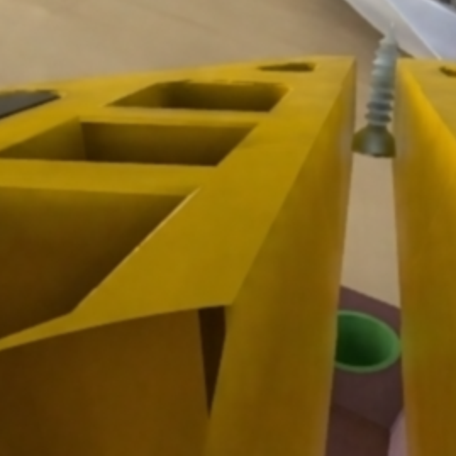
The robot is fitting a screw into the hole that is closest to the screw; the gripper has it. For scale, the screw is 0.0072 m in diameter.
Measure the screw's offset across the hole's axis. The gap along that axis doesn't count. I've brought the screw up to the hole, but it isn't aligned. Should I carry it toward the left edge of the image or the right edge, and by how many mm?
The right edge, 0.8 mm
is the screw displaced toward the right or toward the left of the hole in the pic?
toward the left
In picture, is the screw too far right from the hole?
No
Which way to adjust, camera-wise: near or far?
Far.
